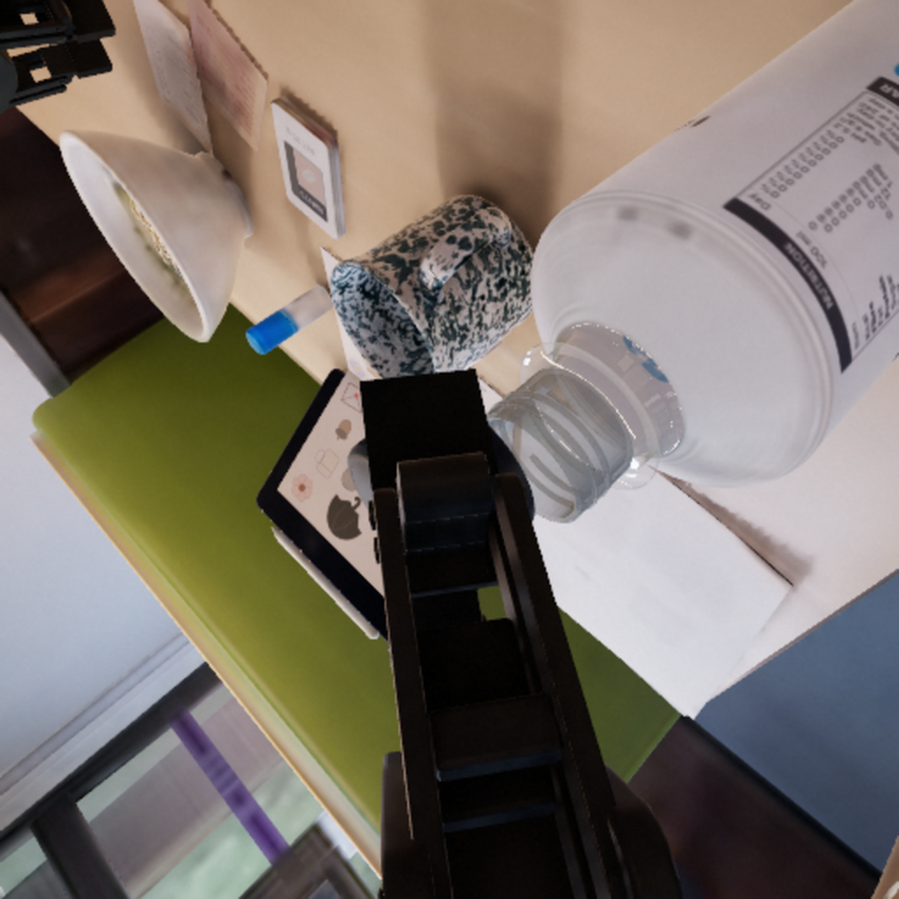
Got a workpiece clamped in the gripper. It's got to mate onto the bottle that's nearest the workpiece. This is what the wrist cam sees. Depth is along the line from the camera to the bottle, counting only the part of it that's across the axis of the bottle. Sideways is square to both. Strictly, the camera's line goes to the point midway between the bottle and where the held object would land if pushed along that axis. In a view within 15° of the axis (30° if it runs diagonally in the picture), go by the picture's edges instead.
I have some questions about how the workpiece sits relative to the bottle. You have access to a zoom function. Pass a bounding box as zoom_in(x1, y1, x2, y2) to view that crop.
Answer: zoom_in(360, 290, 660, 590)
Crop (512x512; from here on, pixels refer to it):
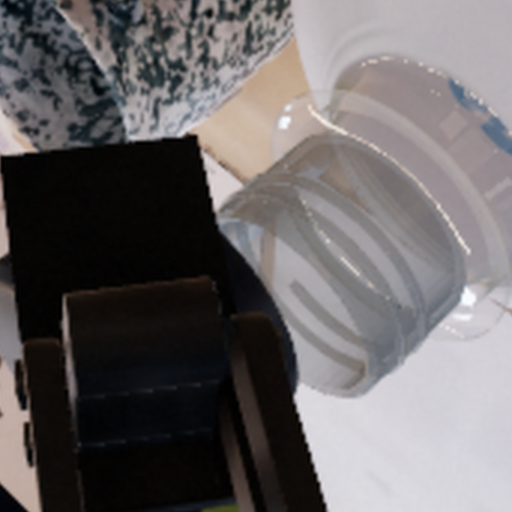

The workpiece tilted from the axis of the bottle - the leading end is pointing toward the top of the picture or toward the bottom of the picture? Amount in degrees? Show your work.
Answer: Leading end at (193, 291)
10 mm back along its center line: (124, 349)
If it were straight, that would be at (124, 350)
The difference has a component of 0.8 px toward the top of the picture
At about 9.74 px/mm, that's 0.8 / 9.74 = 0.1 mm
Its rear end leans asin(0.1 / 10) = 1° that way, so its leading end points toward the bottom of the picture
Answer: 1° down

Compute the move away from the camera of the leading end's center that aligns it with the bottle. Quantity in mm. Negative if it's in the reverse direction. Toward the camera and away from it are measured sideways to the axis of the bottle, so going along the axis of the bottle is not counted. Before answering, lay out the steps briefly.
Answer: Leading end at (193, 291), bottle at (282, 309)
Gap along the axis ≈ 5.1 mm
Pushed straight on, it lands at (226, 263)
Its miss has a component of 11.3 px further from the camera
Scale that way ≈ 3.98 px/mm
Offset = 11.3 / 3.98 = 2.8 mm
Answer: -2.8

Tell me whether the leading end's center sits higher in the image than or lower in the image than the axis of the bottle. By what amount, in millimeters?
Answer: 7.6 mm higher

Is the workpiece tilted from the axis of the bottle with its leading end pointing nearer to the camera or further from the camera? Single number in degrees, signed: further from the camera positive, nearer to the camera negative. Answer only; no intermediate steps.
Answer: 0
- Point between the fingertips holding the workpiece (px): (101, 283)
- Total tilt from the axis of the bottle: 1°
